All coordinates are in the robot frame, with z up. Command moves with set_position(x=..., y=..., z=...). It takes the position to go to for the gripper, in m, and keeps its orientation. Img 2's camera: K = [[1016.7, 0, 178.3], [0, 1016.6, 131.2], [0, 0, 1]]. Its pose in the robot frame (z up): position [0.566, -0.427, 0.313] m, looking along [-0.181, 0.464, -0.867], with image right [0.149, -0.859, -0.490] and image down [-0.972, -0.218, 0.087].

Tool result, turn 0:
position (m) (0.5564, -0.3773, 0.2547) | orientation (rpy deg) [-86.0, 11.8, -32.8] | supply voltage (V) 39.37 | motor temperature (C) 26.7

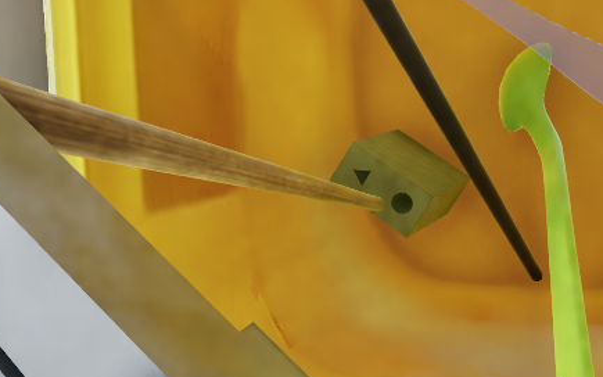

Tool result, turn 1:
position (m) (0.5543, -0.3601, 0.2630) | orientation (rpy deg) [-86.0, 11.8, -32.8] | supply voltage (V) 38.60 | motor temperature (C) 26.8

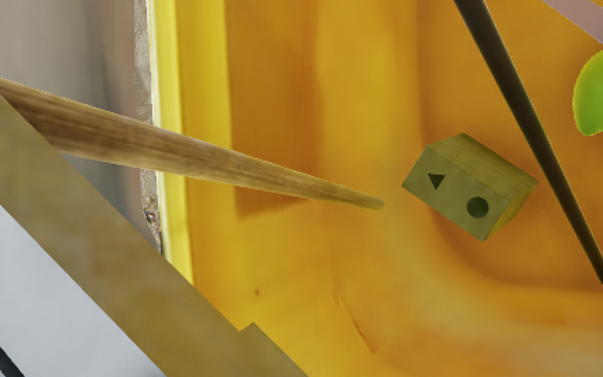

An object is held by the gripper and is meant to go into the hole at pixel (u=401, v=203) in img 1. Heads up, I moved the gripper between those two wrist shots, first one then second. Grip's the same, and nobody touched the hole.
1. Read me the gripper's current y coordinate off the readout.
-0.3601 m
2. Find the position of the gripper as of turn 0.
(0.5564, -0.3773, 0.2547)
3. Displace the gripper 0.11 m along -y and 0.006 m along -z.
set_position(x=0.5543, y=-0.4701, z=0.2570)
